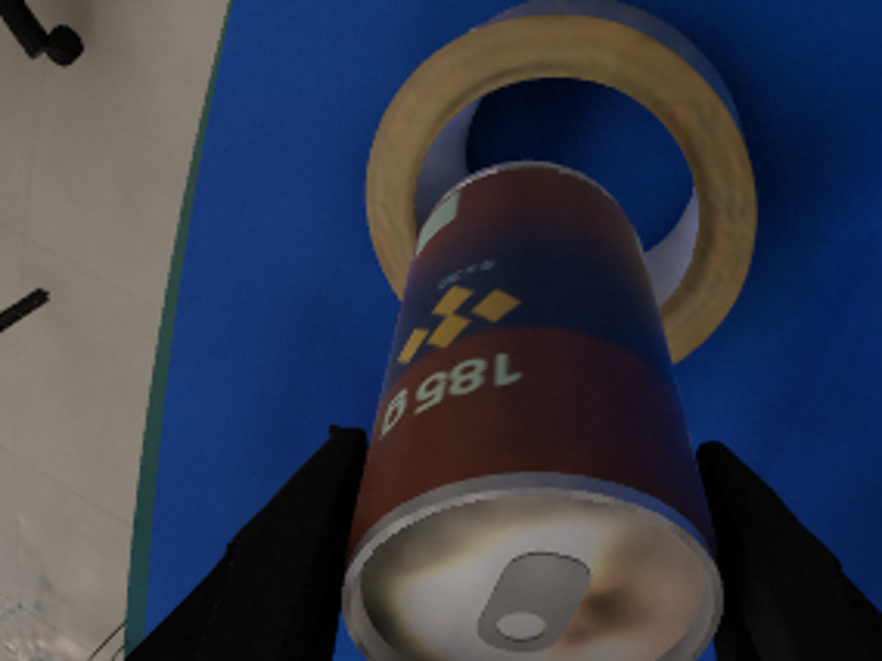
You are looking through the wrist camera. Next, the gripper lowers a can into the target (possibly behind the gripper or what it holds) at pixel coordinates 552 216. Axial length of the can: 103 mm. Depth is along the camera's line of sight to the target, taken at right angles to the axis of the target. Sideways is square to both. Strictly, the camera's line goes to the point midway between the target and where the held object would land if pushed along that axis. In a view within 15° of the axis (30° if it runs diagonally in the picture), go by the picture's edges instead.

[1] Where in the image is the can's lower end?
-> (528, 262)

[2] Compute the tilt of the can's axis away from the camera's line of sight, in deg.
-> 28°

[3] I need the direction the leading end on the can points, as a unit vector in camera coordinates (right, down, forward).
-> [0.01, -0.38, 0.93]

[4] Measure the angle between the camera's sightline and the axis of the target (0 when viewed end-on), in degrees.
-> 22°

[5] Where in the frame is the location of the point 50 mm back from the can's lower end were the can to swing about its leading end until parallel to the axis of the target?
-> (476, 367)

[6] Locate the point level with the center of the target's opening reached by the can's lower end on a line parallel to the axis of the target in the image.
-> (551, 213)

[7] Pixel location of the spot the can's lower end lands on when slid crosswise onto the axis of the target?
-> (529, 264)

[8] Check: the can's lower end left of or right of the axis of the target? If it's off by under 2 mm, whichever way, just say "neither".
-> neither

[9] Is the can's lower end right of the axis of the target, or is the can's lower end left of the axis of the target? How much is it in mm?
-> left, 0.6 mm

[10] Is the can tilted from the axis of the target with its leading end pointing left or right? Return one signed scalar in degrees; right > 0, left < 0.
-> -12

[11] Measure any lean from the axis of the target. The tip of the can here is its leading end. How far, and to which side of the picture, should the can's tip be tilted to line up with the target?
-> 12° to the right

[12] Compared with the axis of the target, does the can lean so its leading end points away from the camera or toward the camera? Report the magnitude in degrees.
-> toward, 1°
